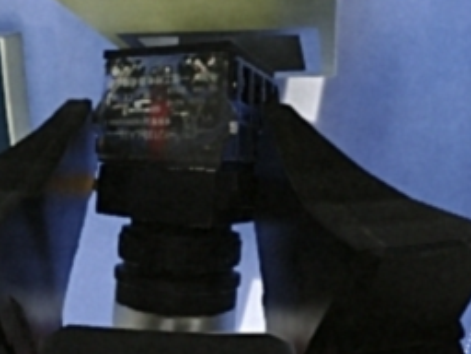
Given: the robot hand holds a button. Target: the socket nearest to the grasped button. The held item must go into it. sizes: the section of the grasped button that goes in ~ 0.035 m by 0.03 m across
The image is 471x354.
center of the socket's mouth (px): [228, 56]
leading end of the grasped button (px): [192, 60]
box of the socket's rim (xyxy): [136, 34, 306, 72]
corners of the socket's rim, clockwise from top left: [136, 37], [299, 34], [306, 71], [176, 72]
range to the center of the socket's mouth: 12.9 cm
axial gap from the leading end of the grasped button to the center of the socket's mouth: 2 mm
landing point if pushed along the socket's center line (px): [193, 54]
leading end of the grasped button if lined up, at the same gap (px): [228, 63]
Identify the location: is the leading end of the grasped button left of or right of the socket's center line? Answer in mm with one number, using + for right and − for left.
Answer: -9
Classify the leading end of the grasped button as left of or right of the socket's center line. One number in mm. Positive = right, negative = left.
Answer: -9
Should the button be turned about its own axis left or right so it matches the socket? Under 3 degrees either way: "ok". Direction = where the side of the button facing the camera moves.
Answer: right
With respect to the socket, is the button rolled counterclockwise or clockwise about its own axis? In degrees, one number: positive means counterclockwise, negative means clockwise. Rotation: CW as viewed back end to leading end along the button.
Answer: 12
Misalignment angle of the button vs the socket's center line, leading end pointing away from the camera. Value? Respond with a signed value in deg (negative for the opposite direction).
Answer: -1
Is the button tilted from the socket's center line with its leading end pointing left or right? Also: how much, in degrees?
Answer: 0 degrees
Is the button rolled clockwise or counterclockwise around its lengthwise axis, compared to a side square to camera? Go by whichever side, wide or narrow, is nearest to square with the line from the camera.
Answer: counterclockwise
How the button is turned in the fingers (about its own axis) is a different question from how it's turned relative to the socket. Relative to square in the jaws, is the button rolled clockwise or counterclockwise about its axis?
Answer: counterclockwise
